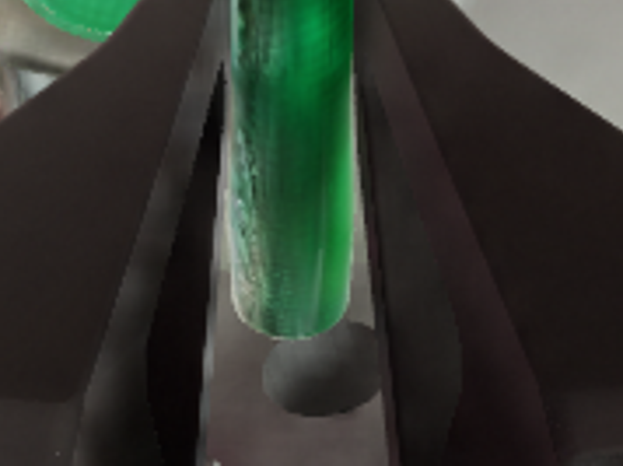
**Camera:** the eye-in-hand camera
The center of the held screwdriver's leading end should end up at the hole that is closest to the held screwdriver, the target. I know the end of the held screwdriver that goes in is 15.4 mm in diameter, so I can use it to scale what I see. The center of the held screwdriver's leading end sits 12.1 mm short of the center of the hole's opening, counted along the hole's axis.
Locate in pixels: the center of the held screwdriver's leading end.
(290,316)
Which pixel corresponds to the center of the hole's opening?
(327,366)
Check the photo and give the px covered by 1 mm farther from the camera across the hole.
5.2
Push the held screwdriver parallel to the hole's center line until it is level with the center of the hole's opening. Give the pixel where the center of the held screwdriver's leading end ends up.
(310,368)
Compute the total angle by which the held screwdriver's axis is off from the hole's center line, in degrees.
13
